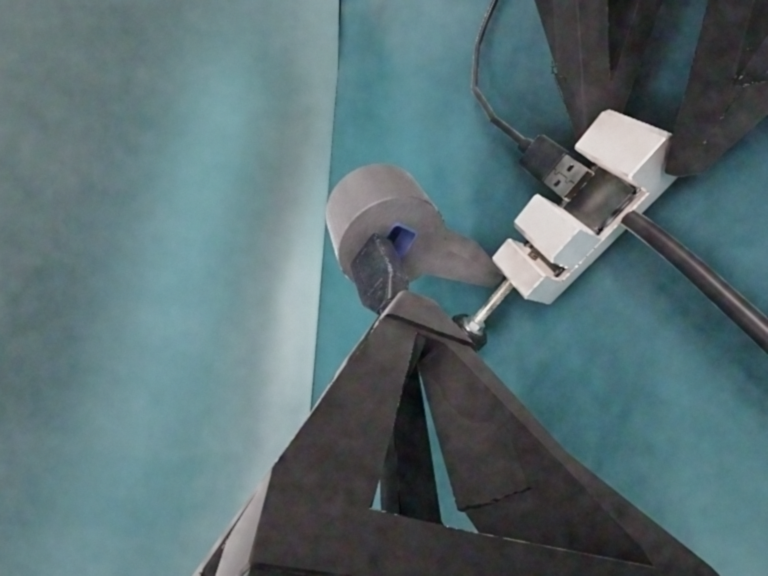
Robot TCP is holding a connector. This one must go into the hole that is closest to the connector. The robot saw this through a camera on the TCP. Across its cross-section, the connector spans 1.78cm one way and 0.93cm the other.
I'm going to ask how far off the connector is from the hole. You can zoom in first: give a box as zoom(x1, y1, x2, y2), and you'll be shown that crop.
zoom(280, 210, 440, 370)
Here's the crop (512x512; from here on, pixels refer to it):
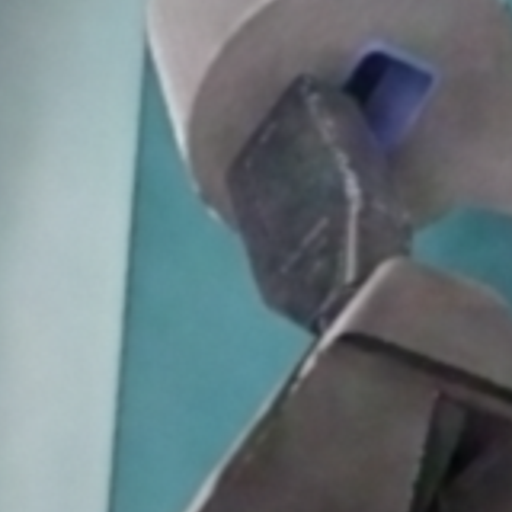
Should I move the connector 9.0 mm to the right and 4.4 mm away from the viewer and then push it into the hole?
Not yet. Twist the connector 7 degrees anticlockwise, as seen from its tail end. Then make that move, and push it straight in.
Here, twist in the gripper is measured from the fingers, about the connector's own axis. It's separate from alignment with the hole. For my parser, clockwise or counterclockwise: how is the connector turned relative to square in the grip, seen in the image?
clockwise
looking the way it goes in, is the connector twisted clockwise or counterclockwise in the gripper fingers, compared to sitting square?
clockwise
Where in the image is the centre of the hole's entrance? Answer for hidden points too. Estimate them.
[364, 123]
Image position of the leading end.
[288, 136]
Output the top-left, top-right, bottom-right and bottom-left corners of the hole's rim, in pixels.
[367, 47], [439, 73], [360, 191], [290, 172]
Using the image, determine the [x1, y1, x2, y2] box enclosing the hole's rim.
[290, 47, 439, 191]
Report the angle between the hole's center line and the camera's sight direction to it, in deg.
40
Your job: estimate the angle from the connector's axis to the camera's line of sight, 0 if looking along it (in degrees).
38
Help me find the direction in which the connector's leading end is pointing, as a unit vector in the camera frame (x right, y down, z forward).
[-0.26, -0.66, 0.71]
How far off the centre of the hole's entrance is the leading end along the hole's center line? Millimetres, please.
1.5 mm
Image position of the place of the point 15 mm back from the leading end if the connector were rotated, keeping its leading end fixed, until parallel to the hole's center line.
[321, 217]
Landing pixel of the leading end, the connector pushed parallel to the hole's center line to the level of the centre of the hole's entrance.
[285, 129]
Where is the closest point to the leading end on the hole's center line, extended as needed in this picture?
[367, 130]
